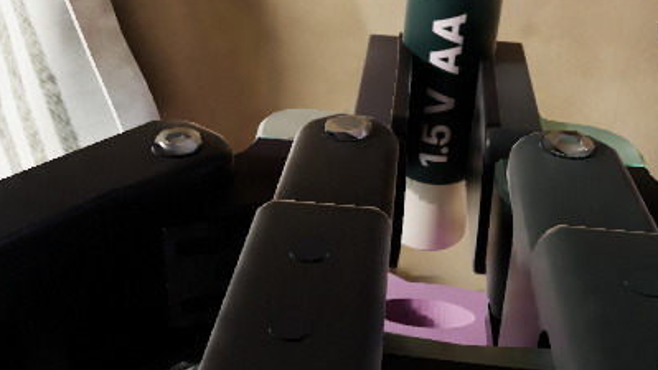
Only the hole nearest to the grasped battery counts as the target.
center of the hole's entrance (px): x=422, y=312
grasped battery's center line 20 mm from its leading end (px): x=436, y=142
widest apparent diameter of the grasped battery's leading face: 74 px
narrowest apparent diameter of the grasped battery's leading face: 47 px
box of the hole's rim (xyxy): [371, 298, 474, 328]
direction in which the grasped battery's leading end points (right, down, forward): [0.01, 0.80, 0.59]
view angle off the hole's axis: 74°
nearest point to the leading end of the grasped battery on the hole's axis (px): x=427, y=227
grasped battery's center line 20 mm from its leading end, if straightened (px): x=432, y=123
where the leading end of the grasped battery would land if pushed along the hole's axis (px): x=419, y=319

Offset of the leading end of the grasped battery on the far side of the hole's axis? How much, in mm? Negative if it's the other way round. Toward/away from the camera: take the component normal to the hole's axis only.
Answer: -5.1

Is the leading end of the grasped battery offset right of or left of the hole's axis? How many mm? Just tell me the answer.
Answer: 0.5 mm left

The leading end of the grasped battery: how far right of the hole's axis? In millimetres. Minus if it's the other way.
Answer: -0.5

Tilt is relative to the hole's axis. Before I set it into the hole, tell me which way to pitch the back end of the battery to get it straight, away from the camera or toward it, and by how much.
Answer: Away from the camera by 30°

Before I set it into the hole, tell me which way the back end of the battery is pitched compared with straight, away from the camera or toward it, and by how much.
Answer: Toward the camera by 30°
